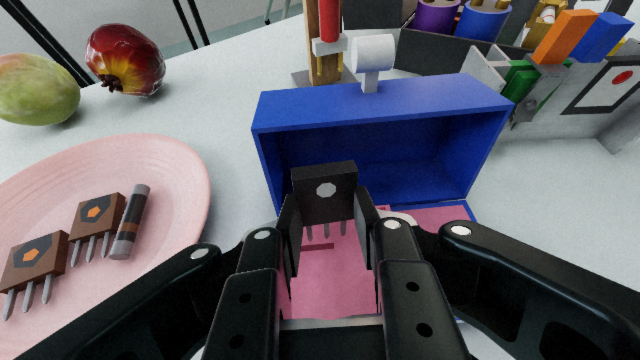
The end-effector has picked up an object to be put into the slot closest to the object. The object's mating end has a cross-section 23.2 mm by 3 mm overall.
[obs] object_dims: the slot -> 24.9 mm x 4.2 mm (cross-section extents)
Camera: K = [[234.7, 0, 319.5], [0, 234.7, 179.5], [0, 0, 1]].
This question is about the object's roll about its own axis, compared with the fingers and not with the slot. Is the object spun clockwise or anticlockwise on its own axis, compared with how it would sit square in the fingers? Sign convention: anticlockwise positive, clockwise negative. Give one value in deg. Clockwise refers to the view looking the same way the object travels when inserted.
7
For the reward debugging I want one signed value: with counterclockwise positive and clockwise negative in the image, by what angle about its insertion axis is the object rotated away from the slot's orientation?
5°
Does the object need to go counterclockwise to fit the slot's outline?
No
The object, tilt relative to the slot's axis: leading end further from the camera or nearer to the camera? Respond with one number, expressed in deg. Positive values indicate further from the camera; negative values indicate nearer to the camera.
-11
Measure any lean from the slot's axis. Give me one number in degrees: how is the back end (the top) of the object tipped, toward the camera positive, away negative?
-11°
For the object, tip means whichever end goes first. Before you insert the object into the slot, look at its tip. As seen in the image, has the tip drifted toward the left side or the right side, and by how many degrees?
The left side, 2 degrees
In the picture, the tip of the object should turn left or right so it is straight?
right
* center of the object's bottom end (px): (326, 238)
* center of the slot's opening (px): (315, 247)
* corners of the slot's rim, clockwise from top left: (296, 246), (334, 242), (334, 248), (296, 252)
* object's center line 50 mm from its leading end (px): (324, 175)
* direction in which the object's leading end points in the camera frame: [0.04, 0.75, 0.67]
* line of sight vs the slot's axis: 21 degrees
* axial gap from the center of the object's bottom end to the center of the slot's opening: 13.0 mm
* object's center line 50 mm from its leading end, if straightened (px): (323, 192)
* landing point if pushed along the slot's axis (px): (327, 246)
